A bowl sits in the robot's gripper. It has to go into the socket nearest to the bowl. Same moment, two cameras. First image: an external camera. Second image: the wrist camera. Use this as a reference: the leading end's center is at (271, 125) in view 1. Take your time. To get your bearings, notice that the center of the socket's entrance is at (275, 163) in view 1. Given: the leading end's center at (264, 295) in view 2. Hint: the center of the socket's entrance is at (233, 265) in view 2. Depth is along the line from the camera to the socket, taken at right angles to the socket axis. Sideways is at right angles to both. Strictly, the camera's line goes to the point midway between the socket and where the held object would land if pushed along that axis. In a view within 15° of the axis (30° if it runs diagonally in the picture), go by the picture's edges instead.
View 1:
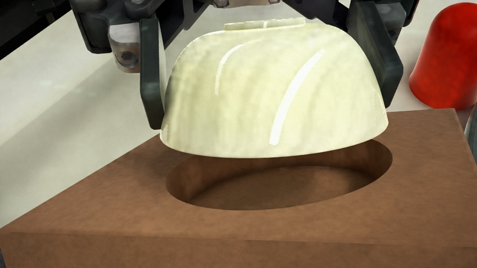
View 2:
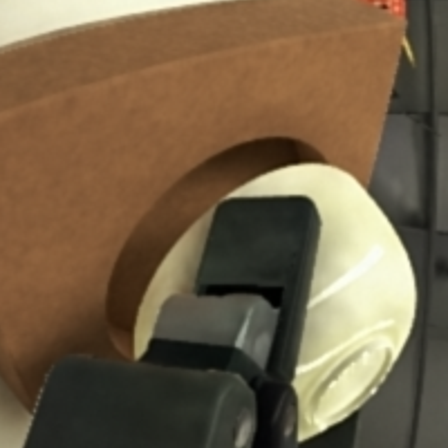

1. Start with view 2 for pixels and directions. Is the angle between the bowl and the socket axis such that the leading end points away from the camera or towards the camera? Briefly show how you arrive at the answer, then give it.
Leading end at (264, 295)
30 mm back along its center line: (334, 367)
If it were straight, that would be at (335, 368)
The difference has a component of 2.2 px towards the camera
At about 1.19 px/mm, that's 2.2 / 1.19 = 1.8 mm
Its back end leans asin(1.8 / 30) = 3° that way, so its leading end points away from the camera
So: away
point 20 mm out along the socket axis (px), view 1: (268, 111)
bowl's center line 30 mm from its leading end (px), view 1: (265, 43)
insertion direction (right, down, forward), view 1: [0.15, 0.96, 0.25]
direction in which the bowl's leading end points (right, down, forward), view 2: [-0.57, -0.57, 0.59]
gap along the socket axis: 14.7 mm
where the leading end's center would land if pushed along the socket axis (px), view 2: (233, 264)
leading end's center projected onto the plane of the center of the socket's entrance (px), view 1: (276, 163)
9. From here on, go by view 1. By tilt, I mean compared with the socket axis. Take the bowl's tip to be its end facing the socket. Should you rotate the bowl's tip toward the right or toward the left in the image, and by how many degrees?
Toward the right, 4°
